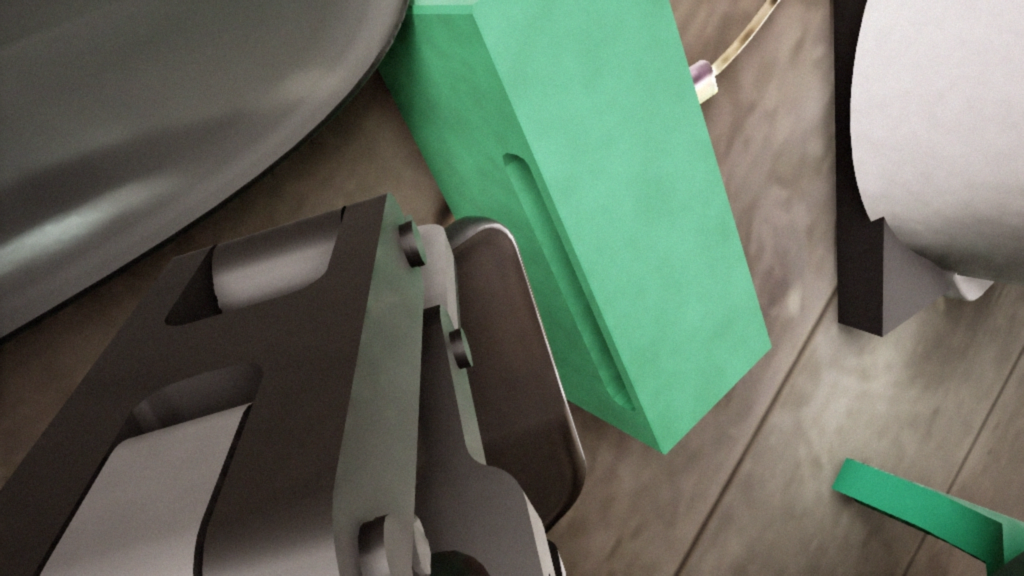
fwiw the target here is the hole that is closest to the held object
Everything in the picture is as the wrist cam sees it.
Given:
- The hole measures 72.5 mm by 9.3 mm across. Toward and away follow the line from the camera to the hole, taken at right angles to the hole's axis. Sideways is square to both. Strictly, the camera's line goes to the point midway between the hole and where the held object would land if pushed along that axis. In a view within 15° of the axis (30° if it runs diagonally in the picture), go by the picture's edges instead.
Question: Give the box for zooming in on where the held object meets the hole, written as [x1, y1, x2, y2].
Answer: [330, 0, 790, 460]
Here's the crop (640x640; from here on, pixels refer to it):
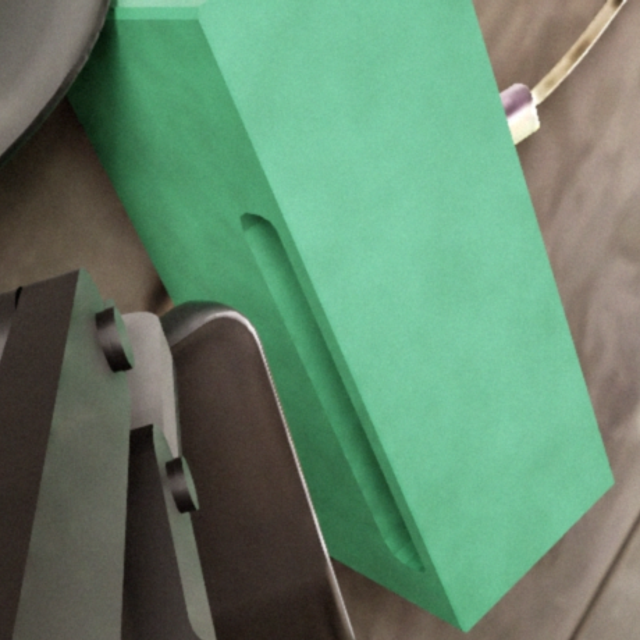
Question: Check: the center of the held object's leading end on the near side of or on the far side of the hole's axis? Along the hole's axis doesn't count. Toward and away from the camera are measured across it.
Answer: Near side
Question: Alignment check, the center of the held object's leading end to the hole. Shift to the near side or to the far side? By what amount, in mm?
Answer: 4 mm to the far side
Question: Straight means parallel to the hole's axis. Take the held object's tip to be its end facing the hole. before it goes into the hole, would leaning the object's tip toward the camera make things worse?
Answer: no
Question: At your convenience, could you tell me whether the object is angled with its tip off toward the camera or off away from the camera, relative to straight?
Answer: Away
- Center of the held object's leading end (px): (297, 490)
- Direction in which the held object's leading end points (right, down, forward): [0.66, -0.52, 0.54]
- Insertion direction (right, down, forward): [0.72, -0.60, 0.34]
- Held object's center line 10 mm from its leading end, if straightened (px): (248, 533)
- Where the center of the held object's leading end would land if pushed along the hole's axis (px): (369, 427)
